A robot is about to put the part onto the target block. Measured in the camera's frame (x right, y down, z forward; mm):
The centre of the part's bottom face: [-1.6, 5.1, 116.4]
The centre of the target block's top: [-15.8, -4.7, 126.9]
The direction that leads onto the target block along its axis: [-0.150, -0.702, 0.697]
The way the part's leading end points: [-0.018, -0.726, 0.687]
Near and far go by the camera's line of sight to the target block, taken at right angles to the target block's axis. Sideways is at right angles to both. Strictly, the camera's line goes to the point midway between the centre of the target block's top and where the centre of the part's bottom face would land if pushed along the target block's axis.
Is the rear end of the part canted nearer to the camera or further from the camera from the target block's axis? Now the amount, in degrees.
1 degree further
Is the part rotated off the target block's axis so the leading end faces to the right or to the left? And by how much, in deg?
8 degrees right
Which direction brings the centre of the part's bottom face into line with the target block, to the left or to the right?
Left
